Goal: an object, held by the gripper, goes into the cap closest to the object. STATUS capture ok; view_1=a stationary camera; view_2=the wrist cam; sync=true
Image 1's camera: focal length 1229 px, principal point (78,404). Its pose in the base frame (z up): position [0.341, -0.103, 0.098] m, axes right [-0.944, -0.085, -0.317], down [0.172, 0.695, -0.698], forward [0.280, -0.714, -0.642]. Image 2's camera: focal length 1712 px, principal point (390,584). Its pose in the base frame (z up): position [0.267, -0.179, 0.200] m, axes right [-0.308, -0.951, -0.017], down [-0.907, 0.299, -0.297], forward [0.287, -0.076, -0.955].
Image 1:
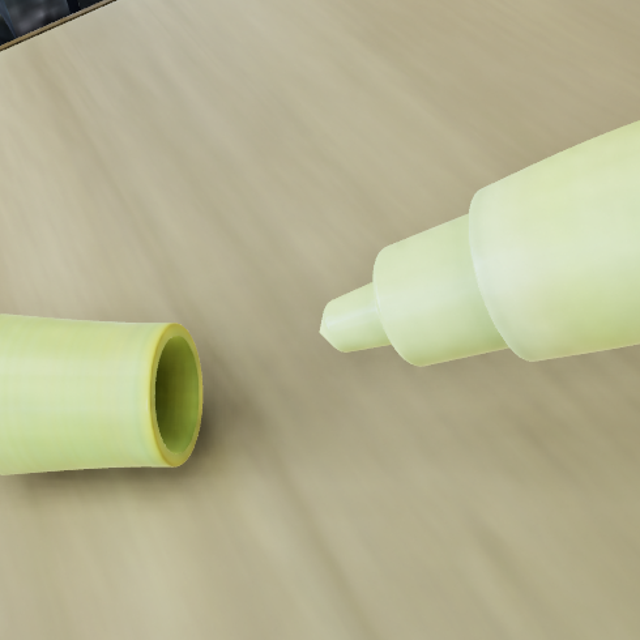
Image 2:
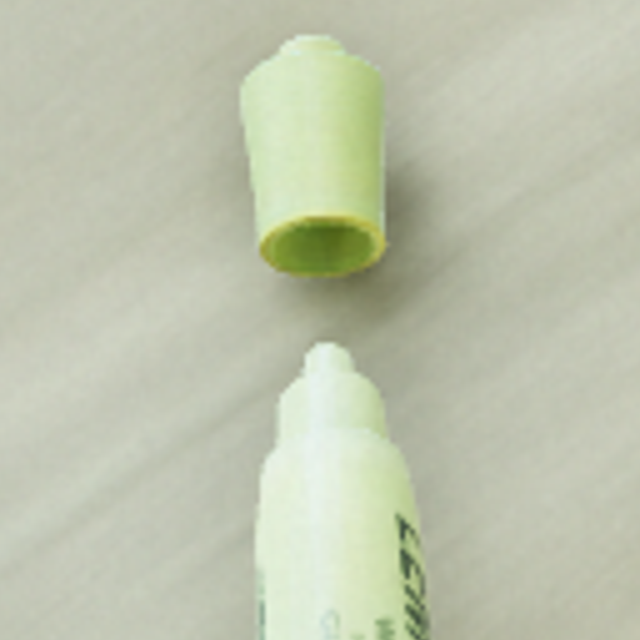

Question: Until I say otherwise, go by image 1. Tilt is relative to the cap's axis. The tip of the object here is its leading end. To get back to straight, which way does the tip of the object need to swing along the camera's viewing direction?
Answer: Toward the camera
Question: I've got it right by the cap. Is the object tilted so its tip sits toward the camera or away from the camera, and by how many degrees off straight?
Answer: Tip away from the camera, 13°
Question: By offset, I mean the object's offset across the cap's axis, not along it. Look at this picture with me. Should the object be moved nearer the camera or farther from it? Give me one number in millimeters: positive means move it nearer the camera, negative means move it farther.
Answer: -6.0 mm
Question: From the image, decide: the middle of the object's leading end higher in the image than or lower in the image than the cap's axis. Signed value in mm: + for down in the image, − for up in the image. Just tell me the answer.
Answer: -6.3
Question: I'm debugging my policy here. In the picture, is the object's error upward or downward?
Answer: Upward
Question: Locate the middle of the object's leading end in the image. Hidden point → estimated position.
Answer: (319,332)
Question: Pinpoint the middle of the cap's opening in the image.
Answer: (177,394)
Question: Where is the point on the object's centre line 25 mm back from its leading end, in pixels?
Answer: (574,254)
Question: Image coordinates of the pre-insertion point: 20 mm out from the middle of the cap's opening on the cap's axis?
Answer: (361,394)
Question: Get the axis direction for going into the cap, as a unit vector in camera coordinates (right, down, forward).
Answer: [-0.90, 0.00, 0.45]
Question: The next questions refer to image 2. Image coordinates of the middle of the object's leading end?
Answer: (327,347)
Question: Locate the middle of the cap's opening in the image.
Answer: (322,248)
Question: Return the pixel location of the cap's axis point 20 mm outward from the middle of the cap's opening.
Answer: (331,398)
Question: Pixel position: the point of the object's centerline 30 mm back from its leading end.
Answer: (339,553)
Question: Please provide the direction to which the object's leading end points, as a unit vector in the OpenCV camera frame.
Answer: [-0.07, -0.80, 0.59]
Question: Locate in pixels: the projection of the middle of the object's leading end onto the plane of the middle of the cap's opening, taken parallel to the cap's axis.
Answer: (318,213)
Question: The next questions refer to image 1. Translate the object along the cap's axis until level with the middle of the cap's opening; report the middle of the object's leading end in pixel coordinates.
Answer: (155,336)
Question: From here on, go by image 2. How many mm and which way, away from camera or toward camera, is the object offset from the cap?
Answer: 8.7 mm toward the camera.
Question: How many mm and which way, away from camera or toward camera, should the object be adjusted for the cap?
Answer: 8.7 mm away from the camera.
